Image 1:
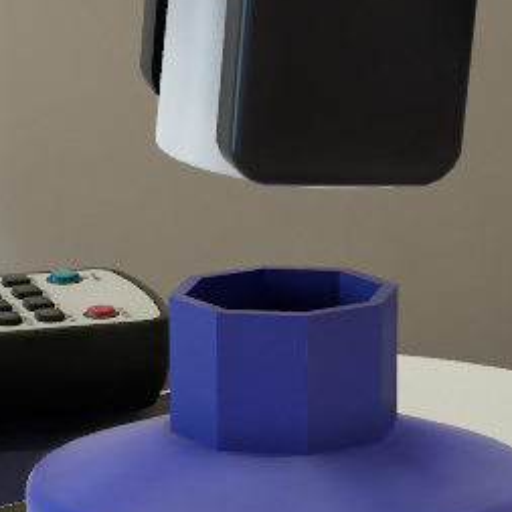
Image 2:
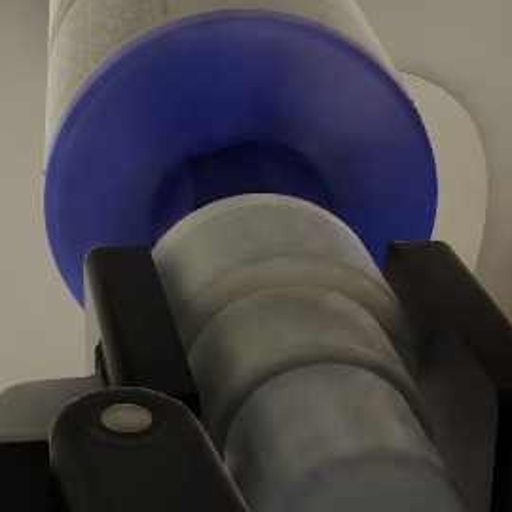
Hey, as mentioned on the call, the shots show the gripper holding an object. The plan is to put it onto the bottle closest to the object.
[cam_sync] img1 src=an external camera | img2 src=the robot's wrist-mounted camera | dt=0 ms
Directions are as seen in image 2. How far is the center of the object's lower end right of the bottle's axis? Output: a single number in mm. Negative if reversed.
-1
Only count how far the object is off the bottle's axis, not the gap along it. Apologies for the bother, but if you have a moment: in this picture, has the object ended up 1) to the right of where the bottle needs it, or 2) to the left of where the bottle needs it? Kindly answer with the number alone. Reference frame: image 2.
2
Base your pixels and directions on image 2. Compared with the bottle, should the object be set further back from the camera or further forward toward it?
Further back
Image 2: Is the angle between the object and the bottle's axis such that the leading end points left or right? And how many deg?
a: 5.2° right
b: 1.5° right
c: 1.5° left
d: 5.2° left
d
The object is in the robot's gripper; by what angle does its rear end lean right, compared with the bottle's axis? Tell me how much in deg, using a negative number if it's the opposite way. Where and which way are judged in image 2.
5.2
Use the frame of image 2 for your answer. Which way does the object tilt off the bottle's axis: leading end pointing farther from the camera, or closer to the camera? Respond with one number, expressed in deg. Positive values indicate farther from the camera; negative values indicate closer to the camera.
4.8
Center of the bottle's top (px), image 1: [283, 288]
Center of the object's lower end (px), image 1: [297, 155]
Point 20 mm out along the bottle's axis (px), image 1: [279, 83]
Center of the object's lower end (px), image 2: [254, 310]
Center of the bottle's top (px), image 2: [253, 273]
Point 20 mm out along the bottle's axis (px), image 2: [274, 362]
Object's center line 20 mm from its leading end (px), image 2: [292, 393]
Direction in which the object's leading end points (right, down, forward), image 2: [-0.01, -0.28, 0.96]
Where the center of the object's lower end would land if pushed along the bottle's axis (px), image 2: [242, 257]
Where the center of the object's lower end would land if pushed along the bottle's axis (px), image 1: [300, 283]
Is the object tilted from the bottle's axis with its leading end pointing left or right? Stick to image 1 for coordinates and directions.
Left
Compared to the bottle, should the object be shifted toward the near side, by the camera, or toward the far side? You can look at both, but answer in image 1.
Toward the near side, 2 mm.
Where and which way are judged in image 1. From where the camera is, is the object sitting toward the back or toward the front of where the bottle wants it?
back
